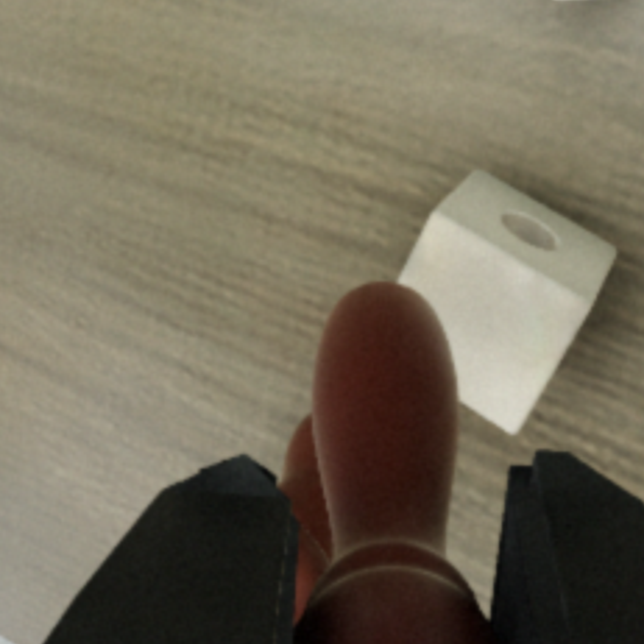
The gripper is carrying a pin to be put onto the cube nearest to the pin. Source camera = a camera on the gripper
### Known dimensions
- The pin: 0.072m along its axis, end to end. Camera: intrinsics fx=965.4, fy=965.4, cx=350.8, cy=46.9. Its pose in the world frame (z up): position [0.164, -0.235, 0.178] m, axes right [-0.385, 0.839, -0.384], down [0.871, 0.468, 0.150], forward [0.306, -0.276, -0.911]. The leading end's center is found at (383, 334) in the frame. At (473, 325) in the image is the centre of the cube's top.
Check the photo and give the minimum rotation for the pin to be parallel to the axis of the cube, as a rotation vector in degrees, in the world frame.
[19, 10, 0]
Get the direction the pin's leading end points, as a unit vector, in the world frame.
[0.17, -0.33, -0.93]
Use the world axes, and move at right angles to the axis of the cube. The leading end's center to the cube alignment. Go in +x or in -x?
+x
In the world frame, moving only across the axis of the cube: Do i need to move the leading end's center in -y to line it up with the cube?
no
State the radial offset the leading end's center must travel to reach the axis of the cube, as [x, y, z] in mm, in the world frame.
[5.5, 9.5, 0.0]
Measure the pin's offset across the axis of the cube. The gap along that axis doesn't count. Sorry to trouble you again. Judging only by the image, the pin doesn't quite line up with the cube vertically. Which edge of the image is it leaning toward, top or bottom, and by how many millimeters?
Top, 9.0 mm
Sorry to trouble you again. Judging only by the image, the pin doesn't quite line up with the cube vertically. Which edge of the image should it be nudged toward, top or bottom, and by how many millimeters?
Bottom, 9.0 mm
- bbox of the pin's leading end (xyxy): [324, 278, 442, 390]
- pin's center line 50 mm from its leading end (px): (390, 570)
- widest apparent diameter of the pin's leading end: 118 px
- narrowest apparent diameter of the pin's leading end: 111 px
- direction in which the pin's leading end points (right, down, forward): [0.02, -0.14, 0.99]
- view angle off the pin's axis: 24.9°
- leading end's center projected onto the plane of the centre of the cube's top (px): (437, 269)
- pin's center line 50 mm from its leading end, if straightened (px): (201, 551)
